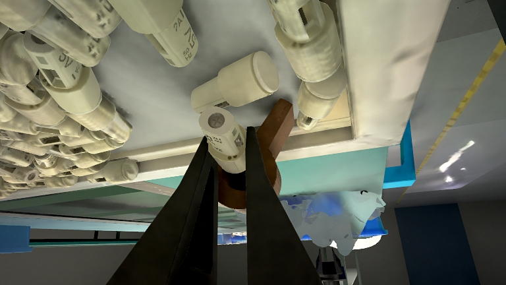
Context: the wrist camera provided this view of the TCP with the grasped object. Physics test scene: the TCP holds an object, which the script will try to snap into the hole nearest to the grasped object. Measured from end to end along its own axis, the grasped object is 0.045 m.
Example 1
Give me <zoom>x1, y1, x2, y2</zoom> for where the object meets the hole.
<zoom>160, 120, 280, 240</zoom>
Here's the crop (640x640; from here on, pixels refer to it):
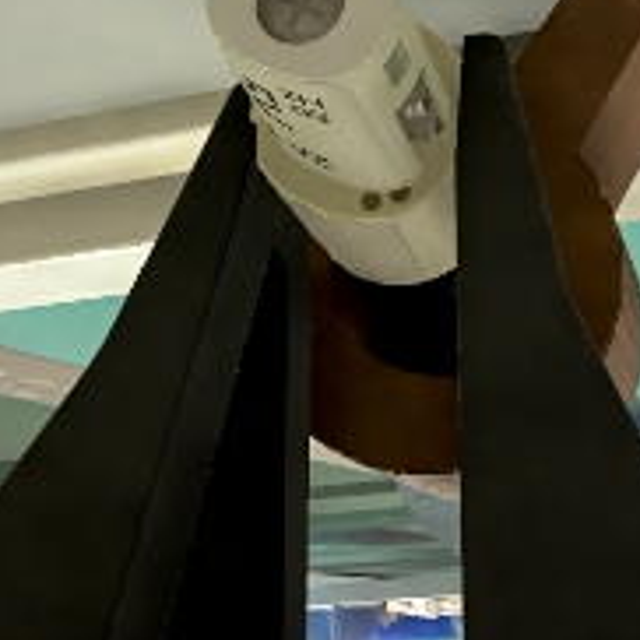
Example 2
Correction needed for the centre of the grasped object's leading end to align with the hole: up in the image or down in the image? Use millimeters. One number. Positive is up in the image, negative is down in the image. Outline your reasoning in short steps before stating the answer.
Leading end at (404, 195), hole at (428, 276)
Gap along the axis ≈ 10.7 mm
Pushed straight in, it lands at (427, 222)
Its miss has a component of 53.2 px up in the image
Scale that way ≈ 9.2 px/mm
Offset = 53.2 / 9.2 = 5.8 mm
Answer: -5.8
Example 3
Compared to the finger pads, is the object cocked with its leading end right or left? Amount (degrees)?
0°
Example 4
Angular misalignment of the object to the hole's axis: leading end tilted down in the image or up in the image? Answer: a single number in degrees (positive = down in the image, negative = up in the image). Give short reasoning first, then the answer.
Leading end at (404, 195)
30 mm back along its center line: (342, 80)
If it were straight, that would be at (318, 92)
The difference has a component of 11.1 px up in the image
At about 11.53 px/mm, that's 11.1 / 11.53 = 1.0 mm
Its back end leans asin(1.0 / 30) = 2° that way, so its leading end points down in the image
Answer: 2
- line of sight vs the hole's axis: 18°
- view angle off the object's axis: 21°
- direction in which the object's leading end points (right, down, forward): [0.11, 0.36, 0.93]
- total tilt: 4°
